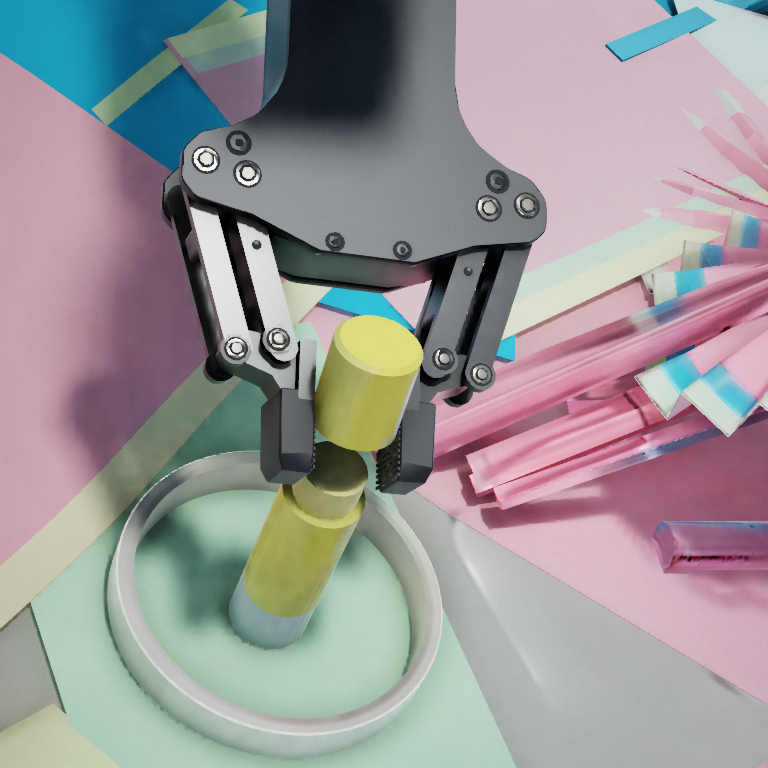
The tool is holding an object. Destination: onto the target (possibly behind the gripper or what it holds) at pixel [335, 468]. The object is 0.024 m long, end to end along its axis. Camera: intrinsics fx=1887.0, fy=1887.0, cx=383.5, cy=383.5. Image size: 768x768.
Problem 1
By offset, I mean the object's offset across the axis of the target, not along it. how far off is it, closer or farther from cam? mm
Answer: farther, 2 mm
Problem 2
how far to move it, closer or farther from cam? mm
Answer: closer, 2 mm
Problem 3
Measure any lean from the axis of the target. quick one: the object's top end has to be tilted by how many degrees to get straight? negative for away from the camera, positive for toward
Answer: +8.3°
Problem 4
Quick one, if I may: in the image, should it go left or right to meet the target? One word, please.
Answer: right
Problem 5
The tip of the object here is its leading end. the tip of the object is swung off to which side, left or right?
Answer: right
